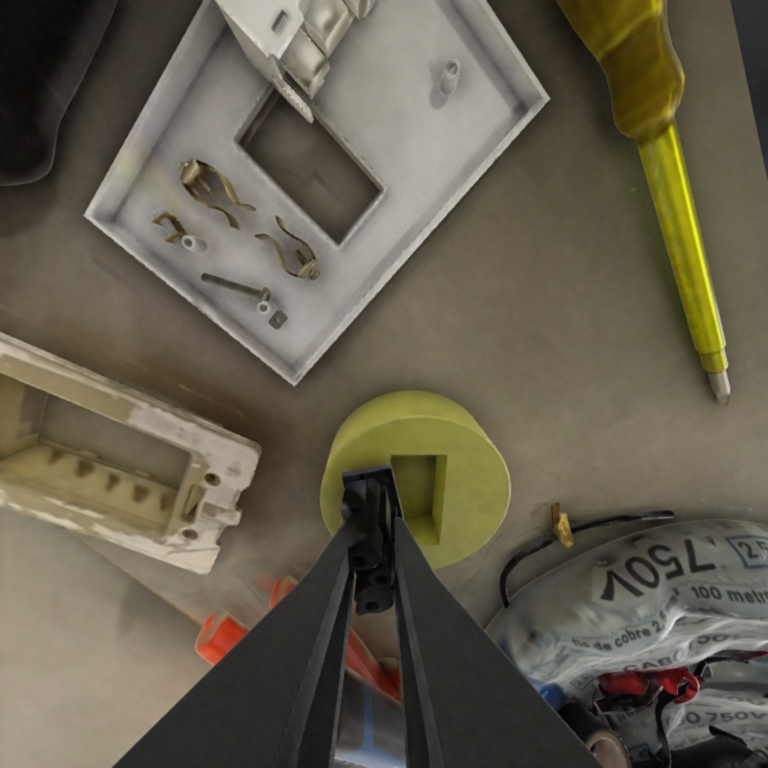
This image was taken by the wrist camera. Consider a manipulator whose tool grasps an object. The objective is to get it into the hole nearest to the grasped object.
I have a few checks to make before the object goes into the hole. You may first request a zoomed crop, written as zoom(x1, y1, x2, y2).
zoom(250, 410, 490, 650)
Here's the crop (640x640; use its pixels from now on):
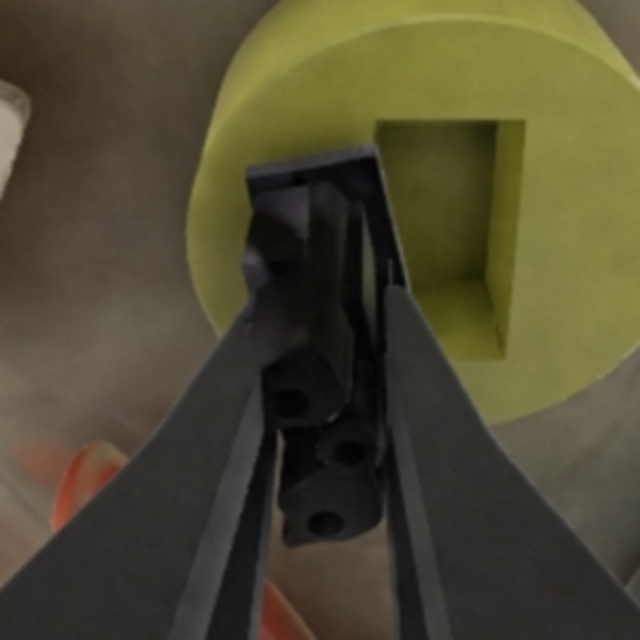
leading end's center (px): (339, 268)
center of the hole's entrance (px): (442, 247)
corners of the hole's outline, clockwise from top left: (371, 119), (528, 118), (505, 360), (366, 362)
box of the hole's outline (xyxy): [366, 118, 528, 362]
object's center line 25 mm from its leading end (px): (341, 434)
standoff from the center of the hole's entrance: 1 mm
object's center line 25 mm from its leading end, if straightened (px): (341, 432)
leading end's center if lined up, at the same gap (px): (443, 253)
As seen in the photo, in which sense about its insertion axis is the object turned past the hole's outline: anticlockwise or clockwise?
anticlockwise
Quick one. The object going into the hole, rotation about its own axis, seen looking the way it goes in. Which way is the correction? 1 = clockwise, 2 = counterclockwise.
1
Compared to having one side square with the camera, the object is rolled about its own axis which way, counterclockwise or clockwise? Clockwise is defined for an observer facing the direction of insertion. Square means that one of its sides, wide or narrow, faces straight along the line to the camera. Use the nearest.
counterclockwise
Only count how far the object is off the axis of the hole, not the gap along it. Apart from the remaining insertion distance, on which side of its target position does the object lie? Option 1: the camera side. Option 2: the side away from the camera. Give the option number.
2
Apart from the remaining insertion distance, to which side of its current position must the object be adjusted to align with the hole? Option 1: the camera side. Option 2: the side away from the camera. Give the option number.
1
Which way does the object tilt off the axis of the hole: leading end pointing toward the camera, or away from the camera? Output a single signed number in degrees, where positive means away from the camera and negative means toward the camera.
-1
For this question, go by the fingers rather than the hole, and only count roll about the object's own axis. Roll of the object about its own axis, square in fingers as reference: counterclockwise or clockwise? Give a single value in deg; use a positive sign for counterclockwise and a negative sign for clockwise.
12
